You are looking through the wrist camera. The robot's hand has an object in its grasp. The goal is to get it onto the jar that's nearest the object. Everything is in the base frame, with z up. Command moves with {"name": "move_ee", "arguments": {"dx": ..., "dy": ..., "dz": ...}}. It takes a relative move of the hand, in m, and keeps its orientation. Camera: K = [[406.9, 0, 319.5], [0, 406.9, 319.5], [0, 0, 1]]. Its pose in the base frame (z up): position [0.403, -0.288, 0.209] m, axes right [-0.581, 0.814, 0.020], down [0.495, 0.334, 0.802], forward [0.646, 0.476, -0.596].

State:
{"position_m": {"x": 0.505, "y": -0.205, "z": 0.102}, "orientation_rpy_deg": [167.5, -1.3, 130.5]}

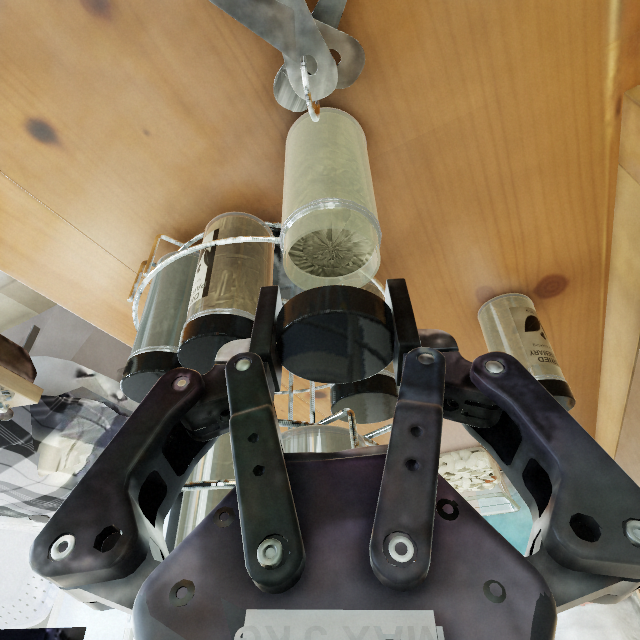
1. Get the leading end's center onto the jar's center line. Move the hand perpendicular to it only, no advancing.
{"name": "move_ee", "arguments": {"dx": -0.005, "dy": -0.004, "dz": 0.000}}

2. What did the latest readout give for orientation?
[167.5, -1.3, 130.5]
